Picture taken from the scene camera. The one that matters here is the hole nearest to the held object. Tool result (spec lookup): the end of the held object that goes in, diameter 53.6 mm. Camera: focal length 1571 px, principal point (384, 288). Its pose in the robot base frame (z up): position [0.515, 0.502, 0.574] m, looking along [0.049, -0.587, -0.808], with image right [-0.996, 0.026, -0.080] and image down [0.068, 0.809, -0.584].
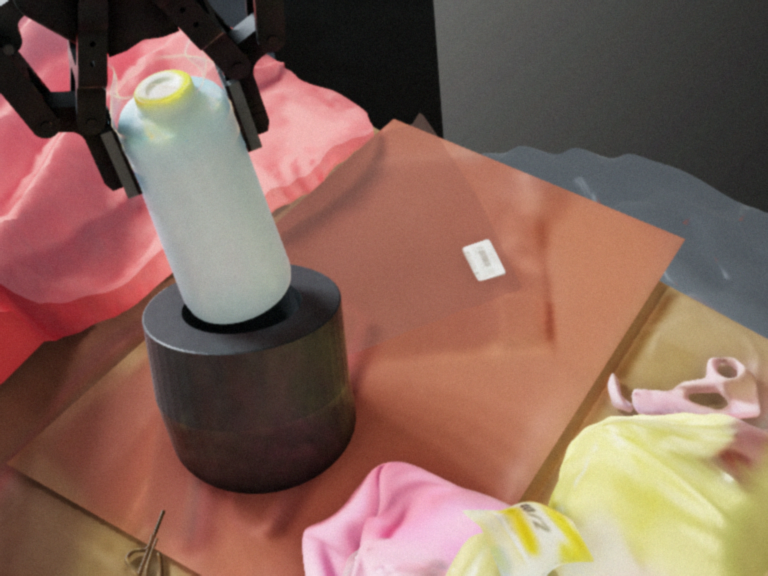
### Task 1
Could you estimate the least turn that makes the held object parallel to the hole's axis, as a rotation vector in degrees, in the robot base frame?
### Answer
[15, -7, -4]

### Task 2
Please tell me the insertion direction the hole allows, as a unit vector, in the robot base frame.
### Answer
[0.00, 0.46, -0.89]

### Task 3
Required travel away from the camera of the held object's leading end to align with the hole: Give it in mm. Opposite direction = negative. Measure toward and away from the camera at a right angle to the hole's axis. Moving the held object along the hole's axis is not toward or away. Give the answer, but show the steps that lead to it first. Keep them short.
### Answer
Leading end at (239, 288), hole at (241, 305)
Gap along the axis ≈ 8.9 mm
Pushed straight in, it lands at (241, 305)
Its miss has a component of 0.0 px further from the camera
Scale that way ≈ 0.92 px/mm
Offset = 0.0 / 0.92 = 0.0 mm
Final answer: 0.0

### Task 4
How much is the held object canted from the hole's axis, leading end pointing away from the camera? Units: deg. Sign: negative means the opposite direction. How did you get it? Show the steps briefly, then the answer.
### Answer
If it were straight, the held object would be seen about 64° from end-on
It's seen about 51° from end-on
Its back end leans 64 - 51 = 13° nearer to the camera, so its leading end points further from the camera
Final answer: 13

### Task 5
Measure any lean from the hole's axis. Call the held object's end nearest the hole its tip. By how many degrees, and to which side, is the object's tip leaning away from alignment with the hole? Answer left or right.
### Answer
10 degrees, right
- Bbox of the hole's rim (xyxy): [181, 278, 301, 334]
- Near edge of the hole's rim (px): (245, 332)
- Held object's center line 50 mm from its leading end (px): (209, 209)
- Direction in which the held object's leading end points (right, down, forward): [0.22, 0.73, 0.65]
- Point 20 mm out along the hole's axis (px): (236, 268)
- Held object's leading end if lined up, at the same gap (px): (239, 288)
